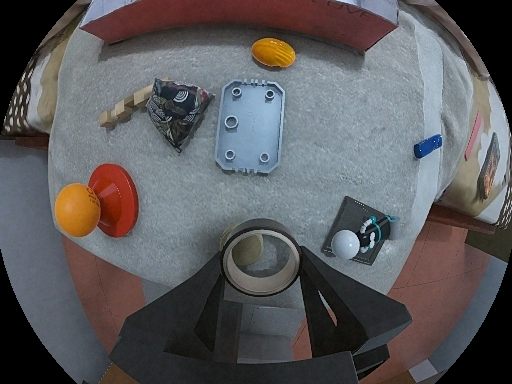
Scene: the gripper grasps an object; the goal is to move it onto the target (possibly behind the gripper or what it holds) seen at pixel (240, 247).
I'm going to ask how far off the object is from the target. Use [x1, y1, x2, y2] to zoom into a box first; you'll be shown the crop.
[200, 200, 330, 330]
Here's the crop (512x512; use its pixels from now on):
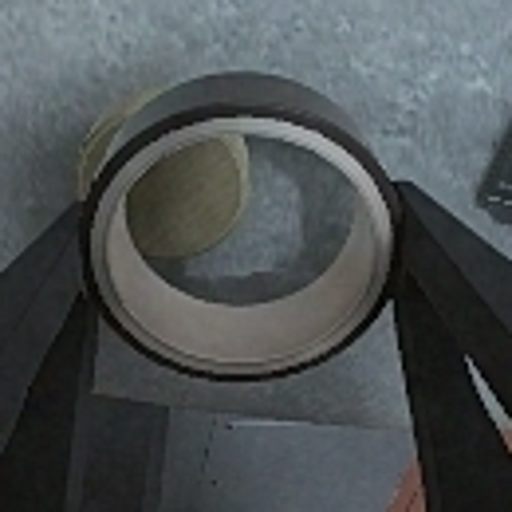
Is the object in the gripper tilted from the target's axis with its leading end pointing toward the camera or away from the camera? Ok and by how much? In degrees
Away, 1°
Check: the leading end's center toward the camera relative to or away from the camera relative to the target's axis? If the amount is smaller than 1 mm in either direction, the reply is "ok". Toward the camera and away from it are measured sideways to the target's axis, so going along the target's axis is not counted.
Toward
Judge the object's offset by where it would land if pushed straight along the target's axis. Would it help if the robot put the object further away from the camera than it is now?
Yes
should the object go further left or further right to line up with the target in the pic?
further left
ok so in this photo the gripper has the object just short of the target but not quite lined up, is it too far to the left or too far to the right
too far to the right
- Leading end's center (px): (240, 209)
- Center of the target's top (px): (161, 188)
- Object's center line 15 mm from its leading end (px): (241, 252)
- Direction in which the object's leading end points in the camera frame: [0.01, -0.11, 0.99]
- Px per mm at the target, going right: 5.5
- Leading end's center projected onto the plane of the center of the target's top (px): (239, 185)
